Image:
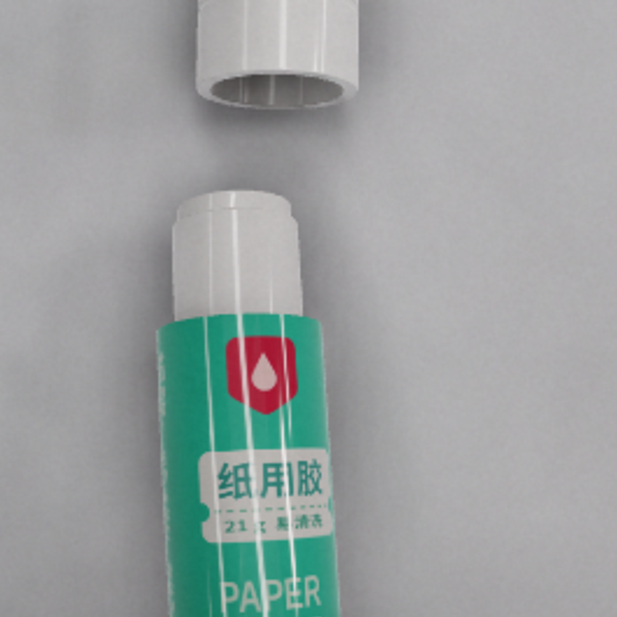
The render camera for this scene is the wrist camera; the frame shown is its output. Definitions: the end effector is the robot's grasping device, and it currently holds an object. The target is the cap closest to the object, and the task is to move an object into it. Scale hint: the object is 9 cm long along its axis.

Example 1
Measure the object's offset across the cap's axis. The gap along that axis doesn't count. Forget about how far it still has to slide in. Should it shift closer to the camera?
Yes
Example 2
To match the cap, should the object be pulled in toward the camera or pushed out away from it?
Pulled in
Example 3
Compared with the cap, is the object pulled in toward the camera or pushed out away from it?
Pushed out
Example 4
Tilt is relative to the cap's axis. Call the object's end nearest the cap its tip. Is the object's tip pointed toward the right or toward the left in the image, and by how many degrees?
Toward the left, 3°
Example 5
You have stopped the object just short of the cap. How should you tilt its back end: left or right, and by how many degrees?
Left, 3°
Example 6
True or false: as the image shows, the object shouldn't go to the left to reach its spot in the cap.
True
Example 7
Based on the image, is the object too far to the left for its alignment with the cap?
Yes
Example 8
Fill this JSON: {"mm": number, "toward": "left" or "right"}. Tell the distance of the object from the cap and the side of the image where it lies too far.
{"mm": 6, "toward": "left"}
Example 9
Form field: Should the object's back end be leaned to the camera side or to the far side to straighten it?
The back end should be leaned 11° to the far side.
